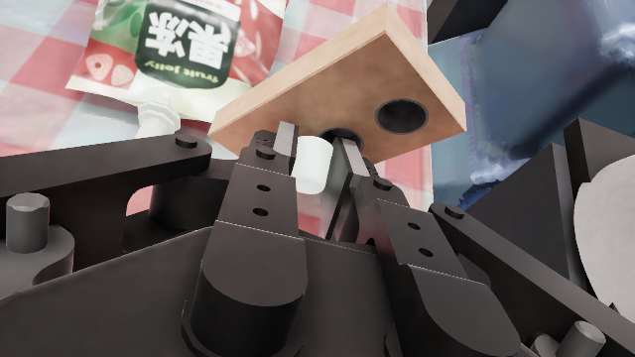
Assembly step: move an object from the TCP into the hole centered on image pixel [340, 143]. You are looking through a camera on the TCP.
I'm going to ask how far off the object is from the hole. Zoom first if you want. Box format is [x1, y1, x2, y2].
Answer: [240, 70, 380, 210]
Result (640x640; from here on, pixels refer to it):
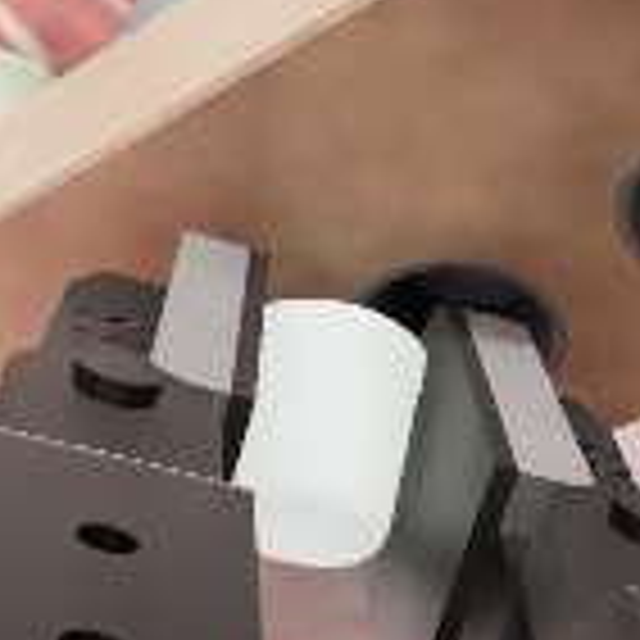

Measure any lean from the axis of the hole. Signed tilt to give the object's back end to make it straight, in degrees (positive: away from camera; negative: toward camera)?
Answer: -8°

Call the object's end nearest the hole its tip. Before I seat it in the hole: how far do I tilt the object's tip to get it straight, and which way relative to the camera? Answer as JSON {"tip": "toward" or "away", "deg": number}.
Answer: {"tip": "away", "deg": 8}

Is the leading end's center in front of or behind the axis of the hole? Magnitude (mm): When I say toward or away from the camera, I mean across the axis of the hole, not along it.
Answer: In front, 4 mm

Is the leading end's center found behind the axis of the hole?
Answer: No

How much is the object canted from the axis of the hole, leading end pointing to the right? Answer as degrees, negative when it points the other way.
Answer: 2

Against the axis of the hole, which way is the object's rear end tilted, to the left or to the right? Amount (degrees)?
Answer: Left, 2 deg
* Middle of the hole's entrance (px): (458, 333)
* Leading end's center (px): (335, 348)
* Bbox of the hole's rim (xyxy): [362, 269, 555, 392]
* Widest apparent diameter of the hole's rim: 195 px
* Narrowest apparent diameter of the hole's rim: 121 px
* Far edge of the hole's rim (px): (446, 390)
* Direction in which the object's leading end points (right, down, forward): [0.18, -0.89, 0.42]
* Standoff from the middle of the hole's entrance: 6 mm
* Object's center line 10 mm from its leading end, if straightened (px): (315, 452)
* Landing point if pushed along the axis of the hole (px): (347, 284)
